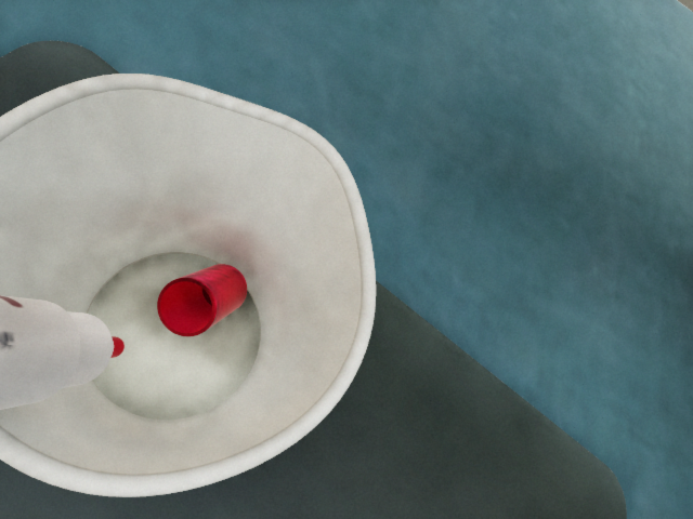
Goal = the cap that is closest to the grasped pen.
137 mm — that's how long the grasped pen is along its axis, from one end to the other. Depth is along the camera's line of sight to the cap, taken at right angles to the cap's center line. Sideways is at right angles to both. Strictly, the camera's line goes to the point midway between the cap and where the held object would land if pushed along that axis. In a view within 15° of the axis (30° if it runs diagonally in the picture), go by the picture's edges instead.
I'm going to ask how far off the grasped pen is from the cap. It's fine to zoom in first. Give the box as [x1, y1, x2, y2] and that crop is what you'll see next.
[0, 199, 320, 519]
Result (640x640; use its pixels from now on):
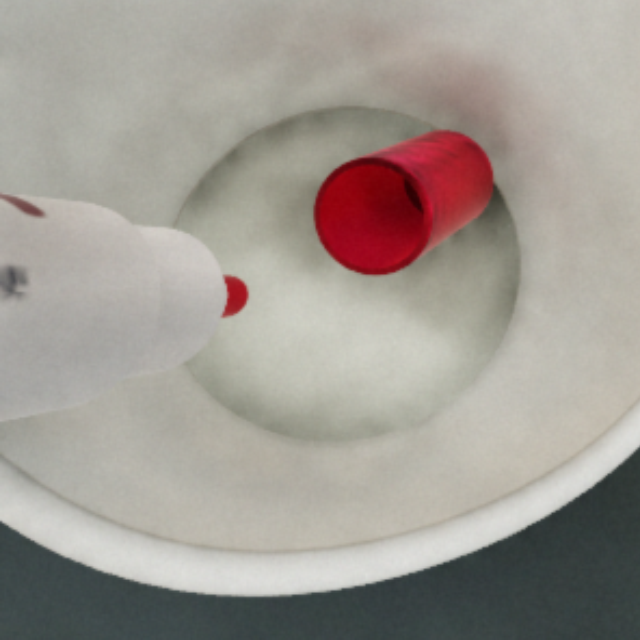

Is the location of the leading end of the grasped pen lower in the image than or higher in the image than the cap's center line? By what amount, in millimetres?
1 mm lower

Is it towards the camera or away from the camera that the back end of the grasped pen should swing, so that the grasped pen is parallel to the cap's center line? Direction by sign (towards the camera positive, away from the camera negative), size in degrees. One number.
-9

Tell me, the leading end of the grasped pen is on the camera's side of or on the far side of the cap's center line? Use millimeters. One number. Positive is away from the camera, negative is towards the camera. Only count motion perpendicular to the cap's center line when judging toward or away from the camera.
+2

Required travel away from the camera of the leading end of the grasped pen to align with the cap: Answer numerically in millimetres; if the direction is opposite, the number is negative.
-2

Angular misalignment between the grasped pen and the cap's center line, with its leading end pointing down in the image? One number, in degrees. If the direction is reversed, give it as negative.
+13

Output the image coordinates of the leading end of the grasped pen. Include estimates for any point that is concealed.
[234, 295]

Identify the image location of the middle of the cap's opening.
[371, 217]

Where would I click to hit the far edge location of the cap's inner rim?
[327, 240]

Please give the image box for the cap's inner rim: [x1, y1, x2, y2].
[320, 165, 423, 268]

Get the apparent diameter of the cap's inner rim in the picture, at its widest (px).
106

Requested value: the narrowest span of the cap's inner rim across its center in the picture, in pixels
101

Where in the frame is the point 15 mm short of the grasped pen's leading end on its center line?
[139, 299]

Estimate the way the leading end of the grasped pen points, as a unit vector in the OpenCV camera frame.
[0.02, 0.17, 0.99]

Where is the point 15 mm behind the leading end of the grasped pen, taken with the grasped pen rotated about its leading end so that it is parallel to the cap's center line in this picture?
[133, 349]

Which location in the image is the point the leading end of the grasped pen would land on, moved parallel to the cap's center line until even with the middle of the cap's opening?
[357, 229]
